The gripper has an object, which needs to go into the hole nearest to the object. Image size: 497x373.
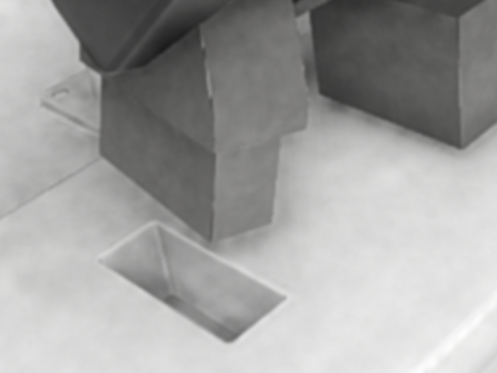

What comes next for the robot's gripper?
Tilt the object's rear end 14.1° to the left and 5.0° nearer to the camera, pivoting on its bottom. Twist it 6.9° anticlockwise, as seen from its rear end. Shift the object 1 mm to the left and 1 mm nearer to the camera. Then guide it straight in.

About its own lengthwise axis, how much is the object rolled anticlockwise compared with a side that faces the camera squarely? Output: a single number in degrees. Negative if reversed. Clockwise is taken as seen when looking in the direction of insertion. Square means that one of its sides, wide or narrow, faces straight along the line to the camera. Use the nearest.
35.6

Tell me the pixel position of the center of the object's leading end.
(182,187)

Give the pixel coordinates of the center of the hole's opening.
(188,276)

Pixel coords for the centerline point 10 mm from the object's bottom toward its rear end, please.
(188,87)

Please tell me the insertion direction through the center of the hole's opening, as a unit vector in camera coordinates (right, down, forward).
[0.11, 0.83, 0.54]

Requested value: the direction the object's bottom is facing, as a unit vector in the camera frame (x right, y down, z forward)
[-0.11, 0.90, 0.42]

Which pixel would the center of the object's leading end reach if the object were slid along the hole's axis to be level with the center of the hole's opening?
(199,266)
